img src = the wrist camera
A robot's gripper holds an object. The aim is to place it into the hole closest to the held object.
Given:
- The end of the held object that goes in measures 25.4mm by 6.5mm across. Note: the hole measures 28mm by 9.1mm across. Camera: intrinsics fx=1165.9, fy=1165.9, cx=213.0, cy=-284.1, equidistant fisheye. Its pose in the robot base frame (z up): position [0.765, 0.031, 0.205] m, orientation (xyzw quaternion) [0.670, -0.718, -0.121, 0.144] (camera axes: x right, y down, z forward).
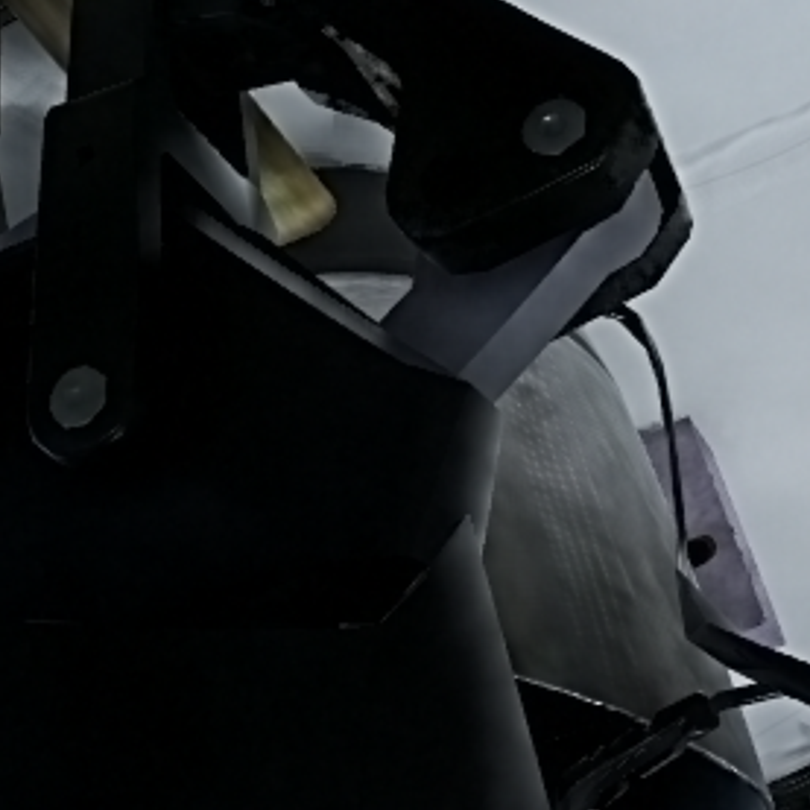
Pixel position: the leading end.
(284, 232)

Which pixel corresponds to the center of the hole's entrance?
(667, 564)

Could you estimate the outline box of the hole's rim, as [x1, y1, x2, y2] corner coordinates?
[625, 540, 708, 588]

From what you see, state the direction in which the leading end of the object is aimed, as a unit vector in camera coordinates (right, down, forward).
[0.47, 0.78, 0.42]

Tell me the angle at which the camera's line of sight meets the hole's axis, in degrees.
24°

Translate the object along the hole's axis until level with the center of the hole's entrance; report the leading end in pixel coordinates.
(603, 556)

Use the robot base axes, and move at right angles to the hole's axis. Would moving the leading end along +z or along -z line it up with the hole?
+z

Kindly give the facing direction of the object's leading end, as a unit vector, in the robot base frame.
[-0.90, -0.42, -0.08]

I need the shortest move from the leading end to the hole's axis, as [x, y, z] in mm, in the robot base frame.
[8.9, -16.5, 12.6]

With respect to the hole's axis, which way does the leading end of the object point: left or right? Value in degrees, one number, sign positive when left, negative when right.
+4

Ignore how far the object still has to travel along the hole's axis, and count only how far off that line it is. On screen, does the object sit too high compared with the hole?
Yes

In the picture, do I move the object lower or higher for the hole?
Move it lower in the picture.

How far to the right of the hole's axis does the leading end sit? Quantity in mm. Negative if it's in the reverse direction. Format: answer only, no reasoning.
-19

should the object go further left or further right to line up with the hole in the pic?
further right
